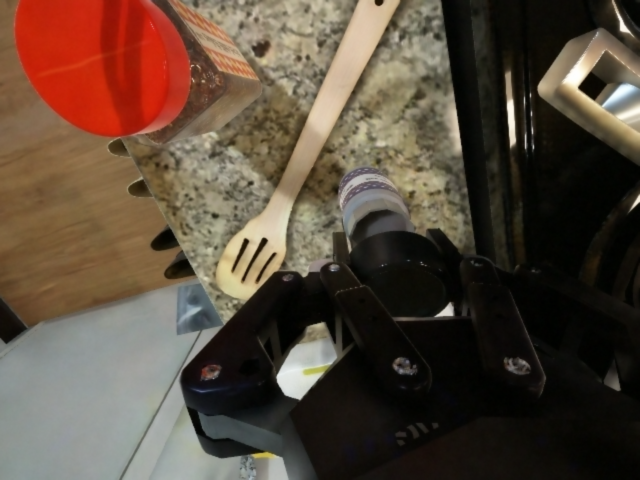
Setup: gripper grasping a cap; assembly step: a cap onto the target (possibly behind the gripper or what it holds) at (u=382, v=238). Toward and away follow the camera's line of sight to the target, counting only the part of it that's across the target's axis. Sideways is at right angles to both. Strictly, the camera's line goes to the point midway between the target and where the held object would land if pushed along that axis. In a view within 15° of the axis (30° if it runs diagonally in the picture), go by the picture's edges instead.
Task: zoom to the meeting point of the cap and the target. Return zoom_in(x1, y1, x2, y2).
zoom_in(280, 170, 460, 350)
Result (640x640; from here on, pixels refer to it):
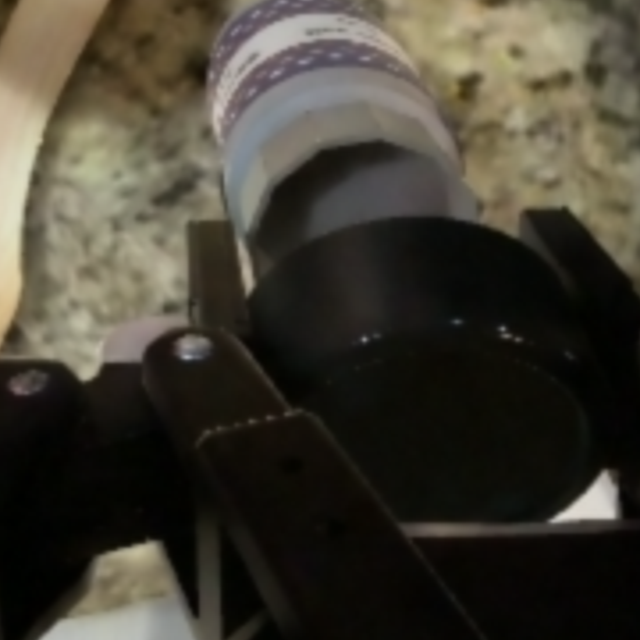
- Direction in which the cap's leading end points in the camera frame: [0.00, -0.65, 0.76]
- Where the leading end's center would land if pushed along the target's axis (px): x=355, y=230
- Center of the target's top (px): x=362, y=243
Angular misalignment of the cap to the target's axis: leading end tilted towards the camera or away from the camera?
Towards
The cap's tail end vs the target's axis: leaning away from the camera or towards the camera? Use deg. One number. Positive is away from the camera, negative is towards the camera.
15
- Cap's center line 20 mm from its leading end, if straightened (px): x=427, y=417
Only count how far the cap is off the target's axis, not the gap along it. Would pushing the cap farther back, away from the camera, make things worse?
No
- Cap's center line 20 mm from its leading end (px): x=425, y=452
